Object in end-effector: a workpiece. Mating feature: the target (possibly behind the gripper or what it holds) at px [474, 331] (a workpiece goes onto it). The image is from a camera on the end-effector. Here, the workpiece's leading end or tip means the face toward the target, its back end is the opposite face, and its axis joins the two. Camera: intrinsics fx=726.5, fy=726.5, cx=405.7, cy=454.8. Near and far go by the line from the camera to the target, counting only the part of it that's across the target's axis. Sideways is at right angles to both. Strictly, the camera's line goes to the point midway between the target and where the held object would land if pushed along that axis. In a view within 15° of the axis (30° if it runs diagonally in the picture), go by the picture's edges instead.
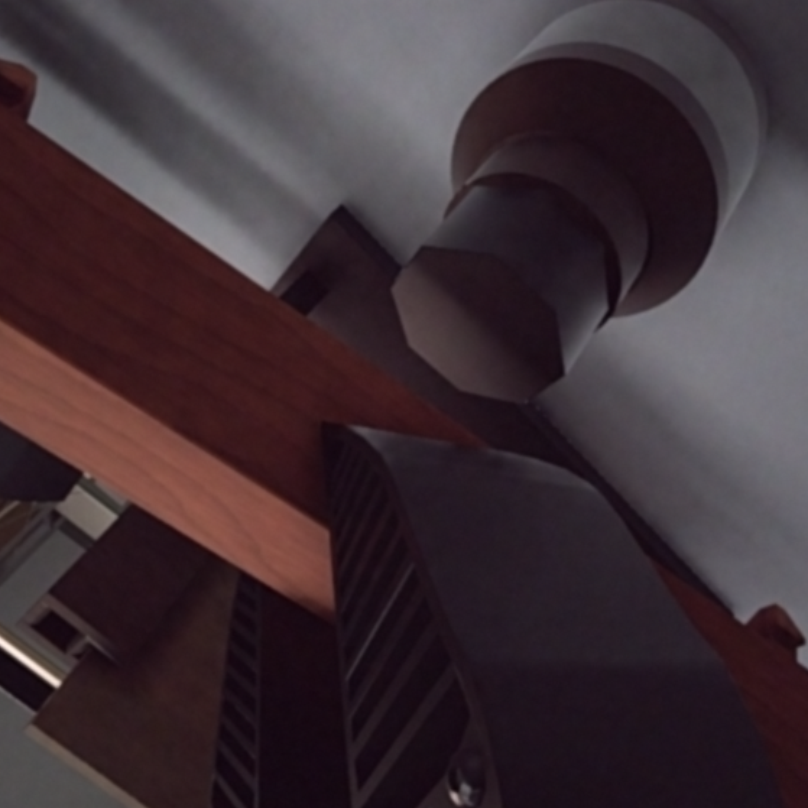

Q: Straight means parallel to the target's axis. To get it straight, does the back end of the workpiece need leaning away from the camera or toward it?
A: Away from the camera
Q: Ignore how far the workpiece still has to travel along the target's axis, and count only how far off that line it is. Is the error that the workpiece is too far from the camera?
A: Yes
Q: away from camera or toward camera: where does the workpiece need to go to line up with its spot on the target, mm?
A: toward camera, 1.8 mm
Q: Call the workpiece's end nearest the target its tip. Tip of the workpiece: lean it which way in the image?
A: Right
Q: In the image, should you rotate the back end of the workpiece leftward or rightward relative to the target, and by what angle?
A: Leftward, 8°
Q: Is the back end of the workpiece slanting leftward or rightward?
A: It slants rightward.
